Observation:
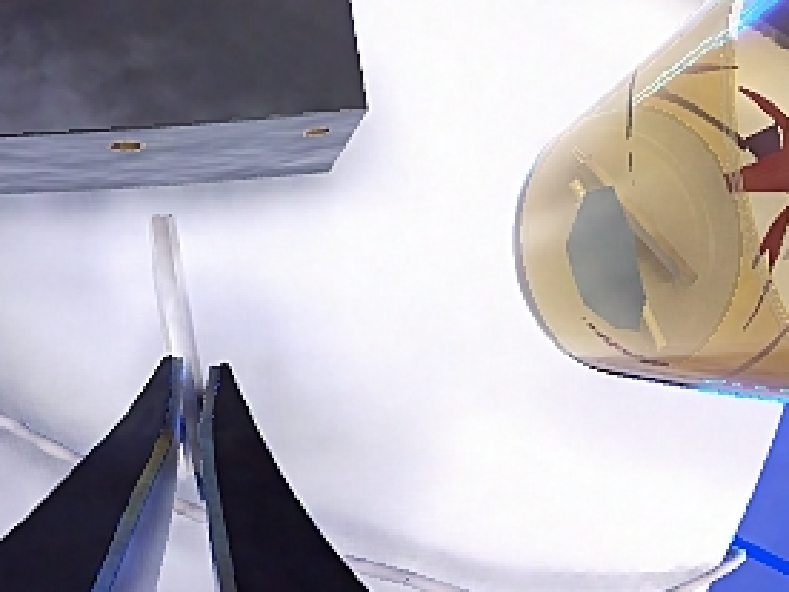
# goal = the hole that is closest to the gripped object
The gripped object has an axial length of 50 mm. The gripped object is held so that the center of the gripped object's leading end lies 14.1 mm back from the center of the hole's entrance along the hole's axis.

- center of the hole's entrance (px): [126, 146]
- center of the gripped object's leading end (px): [160, 219]
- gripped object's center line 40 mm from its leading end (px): [198, 443]
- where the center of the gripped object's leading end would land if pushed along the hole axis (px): [156, 143]

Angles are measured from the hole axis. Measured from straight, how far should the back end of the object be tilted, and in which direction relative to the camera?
10°, away from the camera

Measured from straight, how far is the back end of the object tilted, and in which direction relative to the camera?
10°, toward the camera

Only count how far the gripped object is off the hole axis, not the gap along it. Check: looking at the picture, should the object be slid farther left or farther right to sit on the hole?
Farther left

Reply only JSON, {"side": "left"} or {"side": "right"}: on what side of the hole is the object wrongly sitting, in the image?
{"side": "right"}

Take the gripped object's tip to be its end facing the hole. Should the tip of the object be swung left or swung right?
It should be swung right.
